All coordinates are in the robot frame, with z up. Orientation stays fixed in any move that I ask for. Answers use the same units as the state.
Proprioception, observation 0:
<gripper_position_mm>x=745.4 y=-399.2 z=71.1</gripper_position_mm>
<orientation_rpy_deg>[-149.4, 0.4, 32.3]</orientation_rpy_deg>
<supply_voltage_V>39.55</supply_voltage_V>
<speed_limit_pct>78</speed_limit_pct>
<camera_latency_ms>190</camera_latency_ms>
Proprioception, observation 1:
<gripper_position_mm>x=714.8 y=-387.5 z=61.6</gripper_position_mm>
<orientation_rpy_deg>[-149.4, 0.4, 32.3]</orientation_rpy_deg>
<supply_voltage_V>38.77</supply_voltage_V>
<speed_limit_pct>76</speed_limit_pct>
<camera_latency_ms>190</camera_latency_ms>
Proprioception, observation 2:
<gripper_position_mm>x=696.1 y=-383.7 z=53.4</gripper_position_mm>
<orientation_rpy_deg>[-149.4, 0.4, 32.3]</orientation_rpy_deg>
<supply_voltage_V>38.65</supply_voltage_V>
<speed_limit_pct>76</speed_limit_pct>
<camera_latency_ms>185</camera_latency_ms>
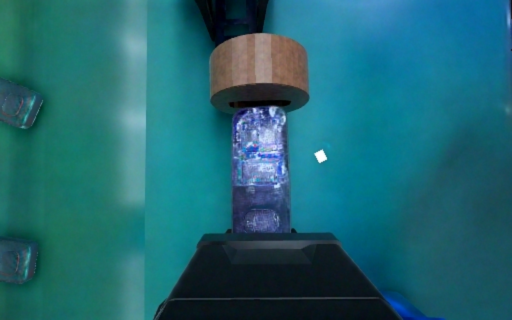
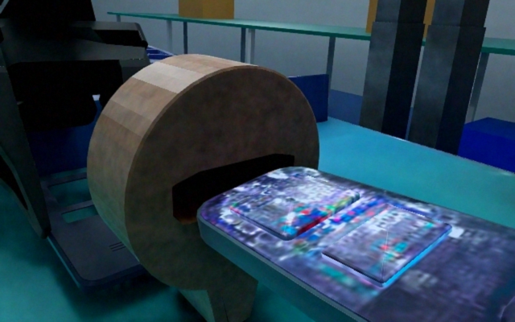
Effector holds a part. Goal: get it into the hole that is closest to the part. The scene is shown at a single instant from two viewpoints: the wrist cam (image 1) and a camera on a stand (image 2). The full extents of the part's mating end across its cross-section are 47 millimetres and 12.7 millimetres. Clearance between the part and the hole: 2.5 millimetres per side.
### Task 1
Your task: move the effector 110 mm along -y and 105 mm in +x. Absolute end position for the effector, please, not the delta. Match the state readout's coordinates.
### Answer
x=801.1 y=-493.7 z=53.4

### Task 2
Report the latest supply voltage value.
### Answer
38.65 V
